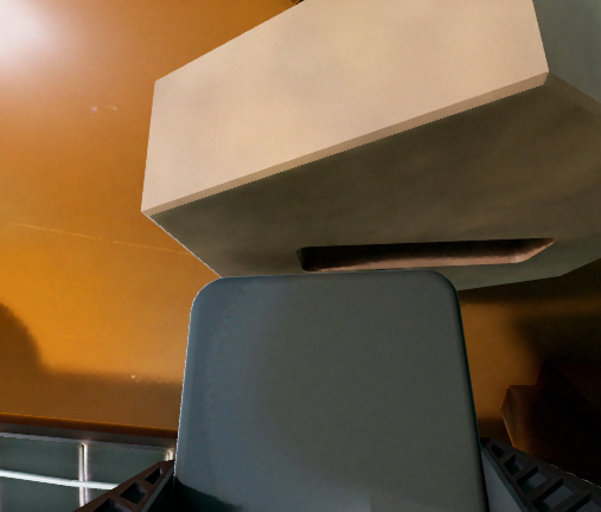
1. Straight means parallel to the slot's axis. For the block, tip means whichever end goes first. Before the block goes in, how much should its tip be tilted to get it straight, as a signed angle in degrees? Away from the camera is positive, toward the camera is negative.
-4.3°
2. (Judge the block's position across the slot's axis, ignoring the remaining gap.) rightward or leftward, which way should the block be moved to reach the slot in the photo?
rightward
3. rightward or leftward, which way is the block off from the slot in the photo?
leftward
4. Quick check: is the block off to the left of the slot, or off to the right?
It's off to the left.
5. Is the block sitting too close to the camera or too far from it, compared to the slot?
Too close
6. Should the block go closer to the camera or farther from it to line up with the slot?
Farther
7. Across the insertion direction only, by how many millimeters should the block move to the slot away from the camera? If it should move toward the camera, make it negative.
+6.6 mm
